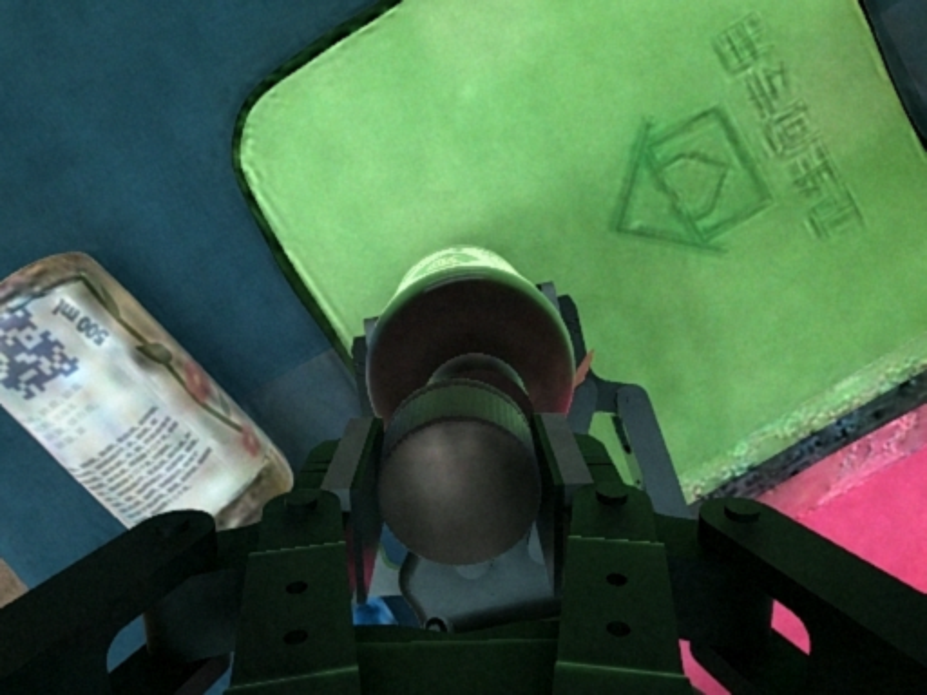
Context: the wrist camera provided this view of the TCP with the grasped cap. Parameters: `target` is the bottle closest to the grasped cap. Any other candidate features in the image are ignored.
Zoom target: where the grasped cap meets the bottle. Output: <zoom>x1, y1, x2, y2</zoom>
<zoom>260, 270, 560, 570</zoom>
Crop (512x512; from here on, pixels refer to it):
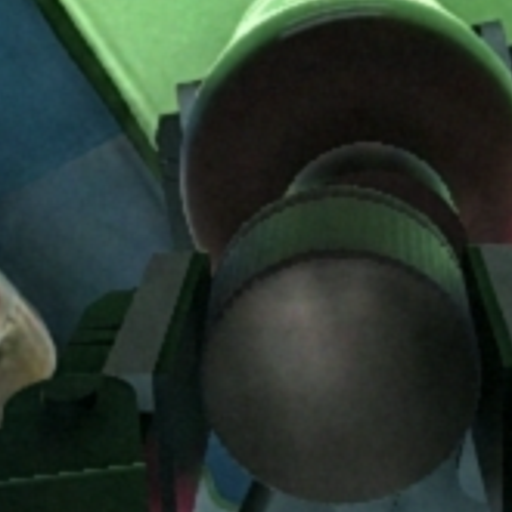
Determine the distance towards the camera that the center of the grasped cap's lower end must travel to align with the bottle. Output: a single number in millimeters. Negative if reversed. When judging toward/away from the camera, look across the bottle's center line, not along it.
0.0
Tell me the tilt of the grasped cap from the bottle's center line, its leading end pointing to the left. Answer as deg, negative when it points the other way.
-1.1
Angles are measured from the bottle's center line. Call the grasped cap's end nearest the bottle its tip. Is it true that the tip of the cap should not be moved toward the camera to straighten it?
Yes
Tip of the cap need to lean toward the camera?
No
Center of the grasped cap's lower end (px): [338, 302]
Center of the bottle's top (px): [373, 267]
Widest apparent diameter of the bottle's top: 199 px
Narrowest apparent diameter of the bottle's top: 188 px
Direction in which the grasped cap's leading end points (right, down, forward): [-0.01, -0.28, 0.96]
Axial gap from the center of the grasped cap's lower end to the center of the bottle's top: 14.2 mm
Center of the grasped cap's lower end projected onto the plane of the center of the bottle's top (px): [336, 271]
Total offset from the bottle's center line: 5.2 mm
